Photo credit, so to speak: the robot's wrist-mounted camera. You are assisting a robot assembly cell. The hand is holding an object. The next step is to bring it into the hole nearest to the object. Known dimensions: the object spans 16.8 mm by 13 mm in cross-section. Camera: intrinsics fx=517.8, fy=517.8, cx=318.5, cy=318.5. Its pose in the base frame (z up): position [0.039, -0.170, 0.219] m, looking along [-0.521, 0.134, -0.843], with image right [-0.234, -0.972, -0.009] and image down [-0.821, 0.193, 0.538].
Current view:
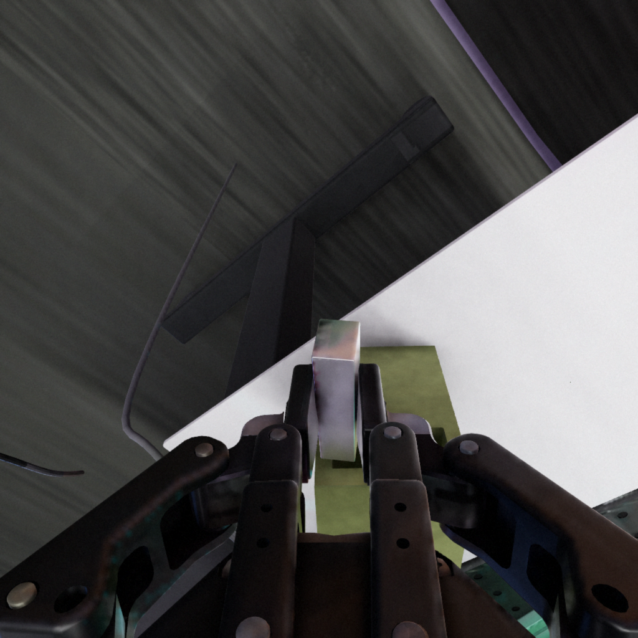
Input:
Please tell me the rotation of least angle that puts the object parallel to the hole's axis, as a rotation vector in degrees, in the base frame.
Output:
[3, 13, -1]
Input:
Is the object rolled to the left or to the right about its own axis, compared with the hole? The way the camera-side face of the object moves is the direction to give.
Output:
Left
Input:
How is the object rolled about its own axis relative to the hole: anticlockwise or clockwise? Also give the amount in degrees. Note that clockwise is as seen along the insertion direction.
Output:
Clockwise, 8°
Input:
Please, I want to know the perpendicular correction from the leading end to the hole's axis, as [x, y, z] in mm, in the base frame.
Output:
[-0.9, -4.6, -1.6]
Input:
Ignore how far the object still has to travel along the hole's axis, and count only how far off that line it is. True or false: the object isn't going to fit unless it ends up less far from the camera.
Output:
False
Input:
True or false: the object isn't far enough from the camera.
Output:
True
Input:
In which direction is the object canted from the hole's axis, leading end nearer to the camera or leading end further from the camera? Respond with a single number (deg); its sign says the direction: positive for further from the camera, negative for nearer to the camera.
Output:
13
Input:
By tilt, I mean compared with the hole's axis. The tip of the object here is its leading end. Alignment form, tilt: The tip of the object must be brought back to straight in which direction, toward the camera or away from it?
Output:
The tip must be brought back 13° toward the camera.
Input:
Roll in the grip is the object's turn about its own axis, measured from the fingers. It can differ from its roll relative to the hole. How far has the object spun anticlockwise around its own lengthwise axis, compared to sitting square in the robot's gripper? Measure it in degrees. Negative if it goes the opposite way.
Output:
-8
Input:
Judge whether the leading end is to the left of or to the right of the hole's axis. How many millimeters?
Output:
Left, 5 mm
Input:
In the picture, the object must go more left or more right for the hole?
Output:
More right
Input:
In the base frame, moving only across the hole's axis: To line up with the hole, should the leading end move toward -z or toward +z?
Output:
-z
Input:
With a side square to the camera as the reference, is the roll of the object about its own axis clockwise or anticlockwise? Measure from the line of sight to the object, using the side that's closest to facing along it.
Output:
Clockwise
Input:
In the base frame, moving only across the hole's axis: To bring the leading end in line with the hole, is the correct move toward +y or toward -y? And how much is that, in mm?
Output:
-y, 5 mm
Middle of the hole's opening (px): (352, 447)
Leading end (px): (340, 441)
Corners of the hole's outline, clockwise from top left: (330, 429), (372, 428), (376, 467), (331, 468)
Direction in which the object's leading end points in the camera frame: [0.05, 0.70, 0.71]
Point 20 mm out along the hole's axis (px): (352, 409)
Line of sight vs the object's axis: 31°
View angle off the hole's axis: 43°
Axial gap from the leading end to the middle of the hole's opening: 5 mm
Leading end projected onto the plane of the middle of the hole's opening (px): (340, 451)
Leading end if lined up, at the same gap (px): (352, 437)
